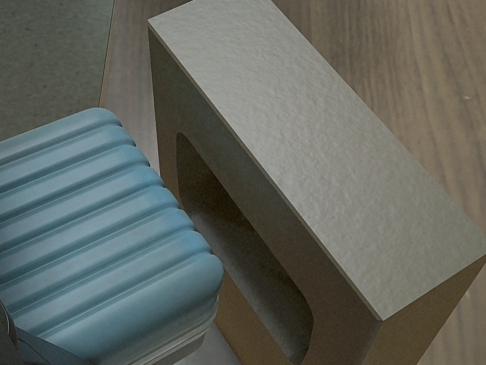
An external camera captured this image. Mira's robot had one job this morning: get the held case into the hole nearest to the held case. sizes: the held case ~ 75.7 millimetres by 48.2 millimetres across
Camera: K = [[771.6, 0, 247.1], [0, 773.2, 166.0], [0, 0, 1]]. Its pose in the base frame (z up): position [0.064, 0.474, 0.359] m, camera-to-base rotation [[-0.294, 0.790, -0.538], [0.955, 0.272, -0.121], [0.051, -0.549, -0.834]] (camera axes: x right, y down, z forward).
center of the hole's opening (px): (237, 250)
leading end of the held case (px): (165, 219)
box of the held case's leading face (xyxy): [113, 111, 231, 326]
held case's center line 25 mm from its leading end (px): (94, 252)
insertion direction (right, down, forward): [0.83, -0.44, 0.34]
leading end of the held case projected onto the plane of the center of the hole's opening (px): (208, 196)
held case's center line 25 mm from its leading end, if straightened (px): (94, 257)

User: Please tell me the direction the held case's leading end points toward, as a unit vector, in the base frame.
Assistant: [-0.78, 0.61, -0.14]

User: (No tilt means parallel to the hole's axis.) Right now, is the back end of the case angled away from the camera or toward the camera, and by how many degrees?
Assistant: Toward the camera, 7.9 degrees

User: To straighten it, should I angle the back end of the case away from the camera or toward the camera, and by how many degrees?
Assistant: Away from the camera, 7.9 degrees

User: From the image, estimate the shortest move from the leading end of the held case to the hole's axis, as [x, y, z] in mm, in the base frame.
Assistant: [11.5, 14.0, -7.6]

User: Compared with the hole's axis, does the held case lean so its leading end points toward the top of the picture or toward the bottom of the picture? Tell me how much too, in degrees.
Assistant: 2.2° down

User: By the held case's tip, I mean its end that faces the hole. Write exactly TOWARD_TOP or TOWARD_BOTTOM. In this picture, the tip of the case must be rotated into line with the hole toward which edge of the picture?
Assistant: TOWARD_TOP

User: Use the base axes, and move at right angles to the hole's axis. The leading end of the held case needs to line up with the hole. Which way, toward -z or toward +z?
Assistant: -z
